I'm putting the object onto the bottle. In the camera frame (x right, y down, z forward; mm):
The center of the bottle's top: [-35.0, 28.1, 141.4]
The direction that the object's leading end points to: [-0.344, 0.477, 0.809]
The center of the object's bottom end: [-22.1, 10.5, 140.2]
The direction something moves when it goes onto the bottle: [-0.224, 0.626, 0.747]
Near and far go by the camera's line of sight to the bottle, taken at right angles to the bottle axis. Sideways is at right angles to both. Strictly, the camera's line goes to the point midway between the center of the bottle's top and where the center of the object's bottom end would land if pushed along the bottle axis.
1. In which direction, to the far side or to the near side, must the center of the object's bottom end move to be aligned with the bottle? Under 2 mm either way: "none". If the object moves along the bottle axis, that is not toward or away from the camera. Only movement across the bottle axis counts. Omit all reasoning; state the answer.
Near side
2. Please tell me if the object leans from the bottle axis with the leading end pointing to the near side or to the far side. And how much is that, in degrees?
9° to the far side
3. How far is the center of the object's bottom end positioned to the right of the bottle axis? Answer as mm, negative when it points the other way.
10.0
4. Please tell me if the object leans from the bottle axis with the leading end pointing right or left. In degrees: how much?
7° left
